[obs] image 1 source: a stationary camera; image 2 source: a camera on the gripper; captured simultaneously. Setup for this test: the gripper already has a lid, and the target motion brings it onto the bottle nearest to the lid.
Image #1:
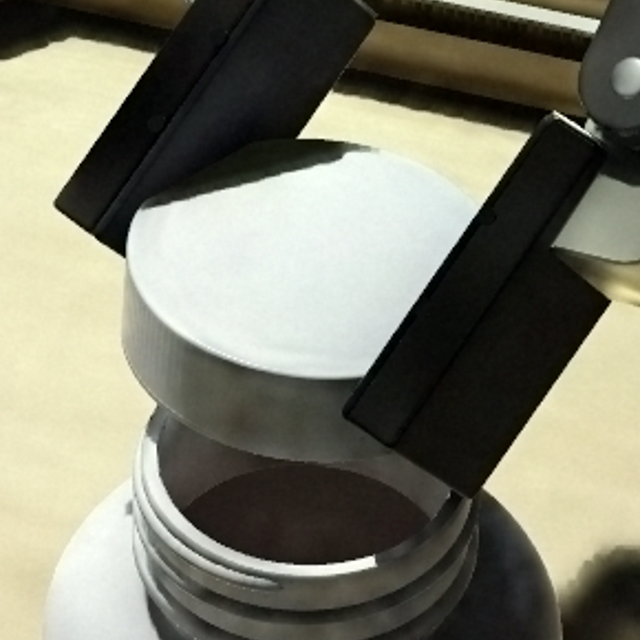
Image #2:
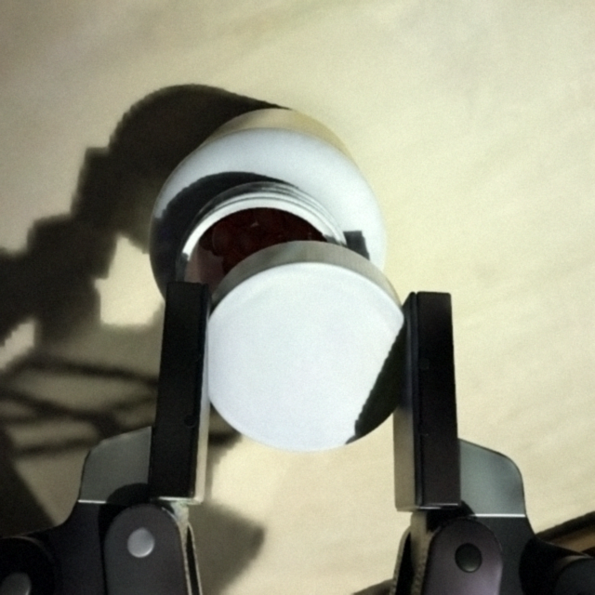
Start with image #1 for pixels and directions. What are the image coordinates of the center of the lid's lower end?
(310, 336)

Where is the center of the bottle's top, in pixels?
(307, 454)

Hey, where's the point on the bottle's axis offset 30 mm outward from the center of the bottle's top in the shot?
(313, 241)

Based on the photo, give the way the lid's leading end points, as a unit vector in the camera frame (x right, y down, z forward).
[-0.07, 0.79, 0.61]

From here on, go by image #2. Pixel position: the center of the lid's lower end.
(304, 335)

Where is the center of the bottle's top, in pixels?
(262, 283)

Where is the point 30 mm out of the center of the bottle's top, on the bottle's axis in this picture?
(254, 341)

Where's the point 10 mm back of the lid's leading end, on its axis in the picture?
(306, 360)

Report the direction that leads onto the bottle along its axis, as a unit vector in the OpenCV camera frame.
[-0.01, -0.32, 0.95]

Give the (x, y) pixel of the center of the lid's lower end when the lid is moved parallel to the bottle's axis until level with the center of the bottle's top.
(304, 326)

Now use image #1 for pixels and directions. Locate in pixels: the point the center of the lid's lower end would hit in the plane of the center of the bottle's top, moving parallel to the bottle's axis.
(309, 369)

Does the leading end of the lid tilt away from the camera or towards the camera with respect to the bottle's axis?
towards

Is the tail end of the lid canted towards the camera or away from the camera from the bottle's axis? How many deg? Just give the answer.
3.9° away

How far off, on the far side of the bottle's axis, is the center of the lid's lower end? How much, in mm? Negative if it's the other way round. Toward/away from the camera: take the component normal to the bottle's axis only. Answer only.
12.6

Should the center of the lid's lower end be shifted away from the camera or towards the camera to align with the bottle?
towards
